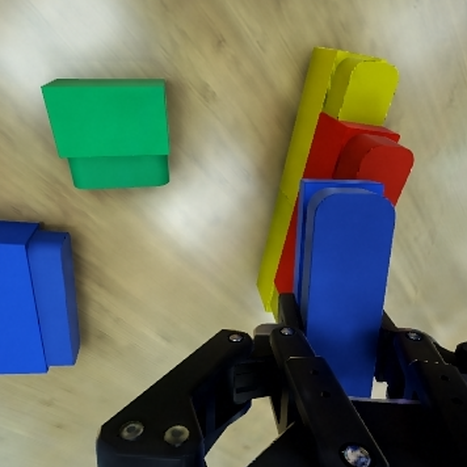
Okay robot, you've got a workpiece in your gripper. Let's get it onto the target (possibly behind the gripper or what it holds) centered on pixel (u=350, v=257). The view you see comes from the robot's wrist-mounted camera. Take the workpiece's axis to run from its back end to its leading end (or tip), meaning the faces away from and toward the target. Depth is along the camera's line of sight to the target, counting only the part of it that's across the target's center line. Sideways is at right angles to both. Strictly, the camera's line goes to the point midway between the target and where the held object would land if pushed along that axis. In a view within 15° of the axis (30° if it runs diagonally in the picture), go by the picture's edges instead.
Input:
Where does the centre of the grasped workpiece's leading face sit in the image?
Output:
(323, 309)
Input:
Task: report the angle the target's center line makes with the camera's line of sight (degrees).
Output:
43 degrees
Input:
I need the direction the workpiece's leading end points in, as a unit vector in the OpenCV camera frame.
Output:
[0.07, -0.27, 0.96]
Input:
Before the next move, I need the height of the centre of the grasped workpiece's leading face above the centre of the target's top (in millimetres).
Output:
28 mm
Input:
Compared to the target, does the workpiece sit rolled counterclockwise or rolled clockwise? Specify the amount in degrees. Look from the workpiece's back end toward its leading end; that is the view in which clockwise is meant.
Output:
counterclockwise, 8 degrees
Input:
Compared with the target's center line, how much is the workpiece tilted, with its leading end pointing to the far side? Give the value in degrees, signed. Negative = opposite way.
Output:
22
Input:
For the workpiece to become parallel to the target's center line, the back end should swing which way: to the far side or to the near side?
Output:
far side
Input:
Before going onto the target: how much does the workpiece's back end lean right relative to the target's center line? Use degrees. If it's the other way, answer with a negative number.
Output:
-1
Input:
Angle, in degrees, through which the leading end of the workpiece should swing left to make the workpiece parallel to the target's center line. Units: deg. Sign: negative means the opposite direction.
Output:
1
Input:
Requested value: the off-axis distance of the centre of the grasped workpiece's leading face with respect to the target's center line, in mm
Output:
27 mm
